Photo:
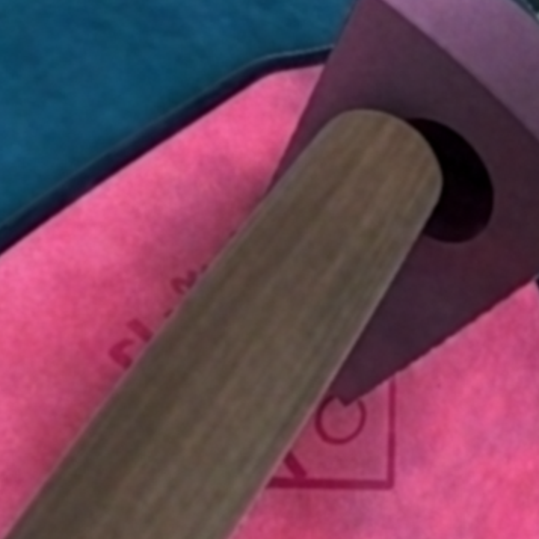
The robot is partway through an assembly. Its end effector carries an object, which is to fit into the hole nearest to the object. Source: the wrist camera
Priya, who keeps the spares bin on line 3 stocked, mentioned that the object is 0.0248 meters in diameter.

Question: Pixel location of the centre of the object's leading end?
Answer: (383, 160)
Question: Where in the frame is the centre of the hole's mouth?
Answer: (432, 182)
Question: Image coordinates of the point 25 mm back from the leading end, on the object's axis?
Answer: (325, 243)
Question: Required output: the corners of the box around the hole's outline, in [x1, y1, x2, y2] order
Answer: [376, 117, 493, 243]
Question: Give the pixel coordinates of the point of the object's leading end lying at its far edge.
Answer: (350, 186)
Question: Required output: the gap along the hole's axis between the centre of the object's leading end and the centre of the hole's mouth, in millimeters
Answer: 3.2
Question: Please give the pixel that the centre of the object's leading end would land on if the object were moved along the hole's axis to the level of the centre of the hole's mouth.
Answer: (392, 154)
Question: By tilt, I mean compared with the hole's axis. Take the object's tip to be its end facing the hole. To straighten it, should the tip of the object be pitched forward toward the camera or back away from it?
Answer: The tip should be pitched forward toward the camera.
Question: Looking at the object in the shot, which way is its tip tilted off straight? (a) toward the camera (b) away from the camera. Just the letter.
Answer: b
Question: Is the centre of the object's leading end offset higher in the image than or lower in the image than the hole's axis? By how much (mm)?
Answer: 8.7 mm higher
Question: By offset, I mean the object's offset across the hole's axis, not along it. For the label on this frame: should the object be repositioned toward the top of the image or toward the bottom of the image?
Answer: Bottom
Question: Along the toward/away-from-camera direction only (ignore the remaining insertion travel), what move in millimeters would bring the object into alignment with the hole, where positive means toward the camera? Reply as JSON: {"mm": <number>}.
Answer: {"mm": 4.1}
